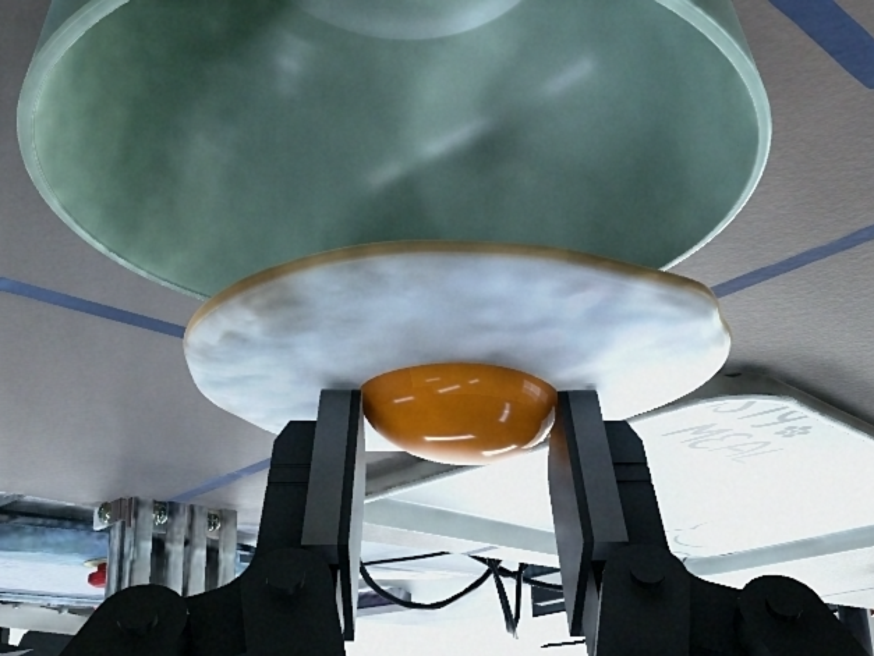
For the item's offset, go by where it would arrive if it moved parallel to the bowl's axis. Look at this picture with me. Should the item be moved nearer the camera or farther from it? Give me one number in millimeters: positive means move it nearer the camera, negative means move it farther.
+17 mm
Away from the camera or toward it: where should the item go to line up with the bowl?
Toward it
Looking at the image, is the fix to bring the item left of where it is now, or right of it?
The fix is to bring it left.
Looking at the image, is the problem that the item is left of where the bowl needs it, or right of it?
It's right of it.
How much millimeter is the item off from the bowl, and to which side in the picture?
8 mm to the right
